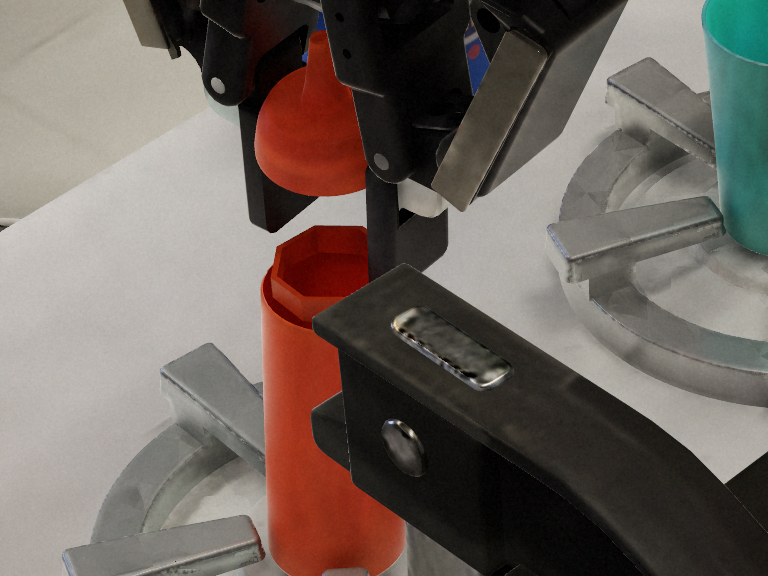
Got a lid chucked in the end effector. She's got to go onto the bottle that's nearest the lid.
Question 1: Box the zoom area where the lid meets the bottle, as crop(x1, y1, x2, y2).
crop(110, 0, 540, 430)
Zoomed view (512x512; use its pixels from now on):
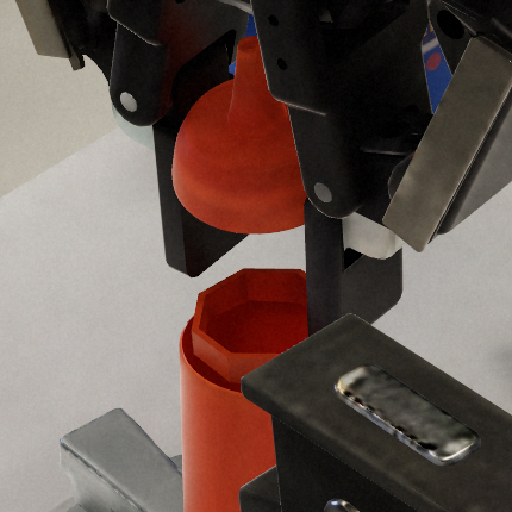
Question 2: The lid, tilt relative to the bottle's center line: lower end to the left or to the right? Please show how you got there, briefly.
Lower end at (264, 170)
30 mm back along its center line: (244, 53)
If it were straight, that would be at (252, 41)
The difference has a component of 8.9 px to the left
At about 5.4 px/mm, that's 8.9 / 5.4 = 1.6 mm
Its top leans asin(1.6 / 30) = 3° that way, so its lower end points to the right
Answer: right
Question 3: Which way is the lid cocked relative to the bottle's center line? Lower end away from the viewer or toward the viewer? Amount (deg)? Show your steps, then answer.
Lower end at (264, 170)
30 mm back along its center line: (244, 53)
If it were straight, that would be at (252, 41)
The difference has a component of 10.2 px toward the viewer
At about 3.11 px/mm, that's 10.2 / 3.11 = 3.3 mm
Its top leans asin(3.3 / 30) = 6° that way, so its lower end points away from the viewer
Answer: away, 6°
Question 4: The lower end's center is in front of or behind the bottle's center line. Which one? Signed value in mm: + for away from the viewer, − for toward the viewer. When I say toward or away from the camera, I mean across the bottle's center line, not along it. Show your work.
Lower end at (264, 170), bottle at (264, 312)
Gap along the axis ≈ 30.1 mm
Pushed straight on, it lands at (276, 293)
Its miss has a component of 18.5 px away from the viewer
Scale that way ≈ 3.22 px/mm
Offset = 18.5 / 3.22 = 5.7 mm
Answer: +5.7
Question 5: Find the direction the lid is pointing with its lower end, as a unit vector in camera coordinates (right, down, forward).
[0.11, 0.69, 0.72]
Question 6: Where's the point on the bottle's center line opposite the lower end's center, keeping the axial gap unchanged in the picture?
(252, 190)
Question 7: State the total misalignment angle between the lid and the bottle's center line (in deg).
7°
